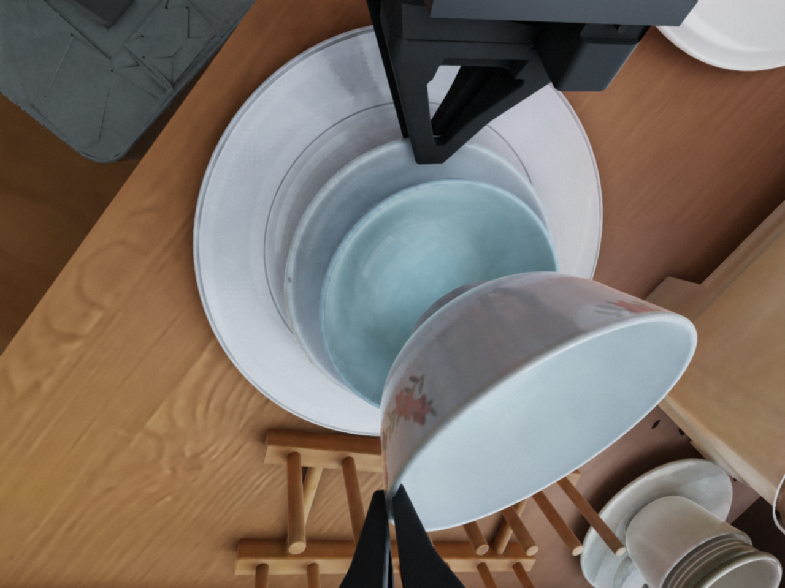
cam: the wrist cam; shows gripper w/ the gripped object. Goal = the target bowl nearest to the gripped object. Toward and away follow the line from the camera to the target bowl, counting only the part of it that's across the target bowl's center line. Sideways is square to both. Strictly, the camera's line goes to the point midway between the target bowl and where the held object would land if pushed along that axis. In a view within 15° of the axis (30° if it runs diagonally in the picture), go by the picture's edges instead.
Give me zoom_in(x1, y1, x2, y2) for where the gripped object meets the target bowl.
zoom_in(250, 140, 640, 530)
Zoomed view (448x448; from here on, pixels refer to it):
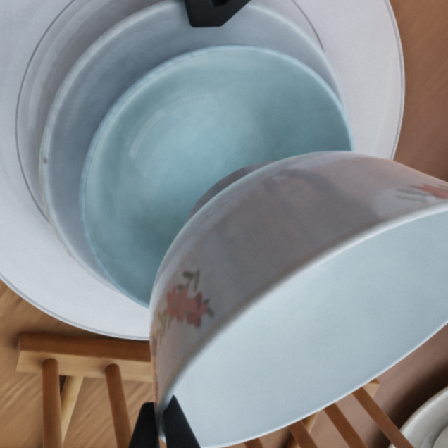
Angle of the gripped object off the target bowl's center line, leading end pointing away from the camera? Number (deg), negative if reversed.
-22
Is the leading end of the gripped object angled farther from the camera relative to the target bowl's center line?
No
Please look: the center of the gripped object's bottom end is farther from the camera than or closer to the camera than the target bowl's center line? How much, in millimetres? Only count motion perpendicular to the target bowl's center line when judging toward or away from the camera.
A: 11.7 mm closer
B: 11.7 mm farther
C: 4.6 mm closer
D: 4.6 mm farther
D
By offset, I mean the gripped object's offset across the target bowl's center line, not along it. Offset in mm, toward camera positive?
-4.6 mm
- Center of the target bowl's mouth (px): (226, 193)
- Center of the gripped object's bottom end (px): (243, 213)
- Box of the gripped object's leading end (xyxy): [181, 159, 303, 259]
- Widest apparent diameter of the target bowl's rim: 280 px
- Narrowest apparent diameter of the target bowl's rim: 242 px
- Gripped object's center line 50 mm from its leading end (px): (324, 325)
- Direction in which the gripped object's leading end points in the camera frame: [-0.37, -0.63, 0.68]
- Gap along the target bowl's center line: 11.7 mm
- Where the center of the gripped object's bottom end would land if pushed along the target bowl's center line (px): (232, 201)
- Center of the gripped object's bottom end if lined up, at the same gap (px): (237, 205)
